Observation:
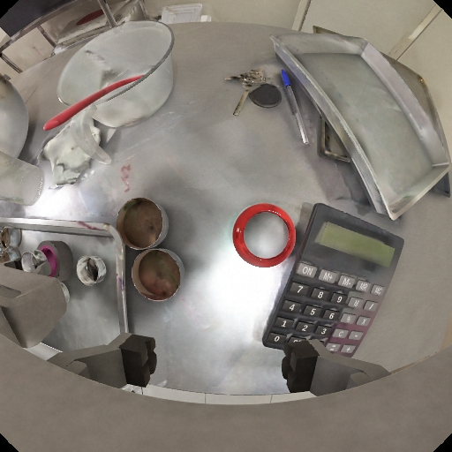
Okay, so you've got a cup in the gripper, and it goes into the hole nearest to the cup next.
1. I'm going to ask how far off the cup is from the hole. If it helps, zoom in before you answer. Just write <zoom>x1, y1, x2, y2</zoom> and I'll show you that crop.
<zoom>0, 200, 100, 300</zoom>
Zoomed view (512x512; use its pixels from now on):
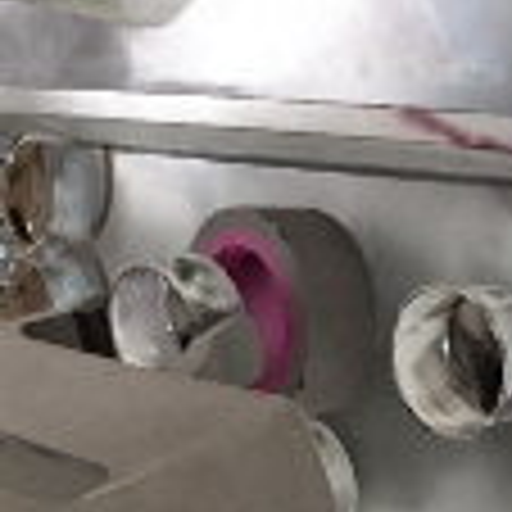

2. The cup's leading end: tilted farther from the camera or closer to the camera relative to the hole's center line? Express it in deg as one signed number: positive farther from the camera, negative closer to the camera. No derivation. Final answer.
2

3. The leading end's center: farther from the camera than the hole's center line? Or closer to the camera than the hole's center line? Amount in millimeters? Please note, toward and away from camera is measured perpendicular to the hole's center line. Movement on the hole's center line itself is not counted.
Hard to tell from this view: probably between 4.0 mm closer and 6.0 mm farther. I'd look again from closer, or from another side.

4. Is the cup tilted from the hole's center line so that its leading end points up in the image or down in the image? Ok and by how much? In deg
up, 11 degrees

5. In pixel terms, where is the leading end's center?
(206, 318)

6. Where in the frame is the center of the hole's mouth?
(239, 316)

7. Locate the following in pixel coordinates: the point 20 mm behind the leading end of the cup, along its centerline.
(162, 337)

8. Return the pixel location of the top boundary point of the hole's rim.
(231, 245)

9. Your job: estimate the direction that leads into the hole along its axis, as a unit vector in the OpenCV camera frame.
[0.00, 0.07, 1.00]

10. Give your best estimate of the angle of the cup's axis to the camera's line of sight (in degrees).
49 degrees

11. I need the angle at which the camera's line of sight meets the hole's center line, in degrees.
49 degrees

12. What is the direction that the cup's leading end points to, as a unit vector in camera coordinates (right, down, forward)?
[-0.07, -0.12, 0.99]

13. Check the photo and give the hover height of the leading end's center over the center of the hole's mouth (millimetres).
13.9 mm

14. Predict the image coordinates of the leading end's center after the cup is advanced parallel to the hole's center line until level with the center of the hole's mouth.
(239, 315)

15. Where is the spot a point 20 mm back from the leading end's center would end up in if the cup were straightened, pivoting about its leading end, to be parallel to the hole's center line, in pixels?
(157, 323)
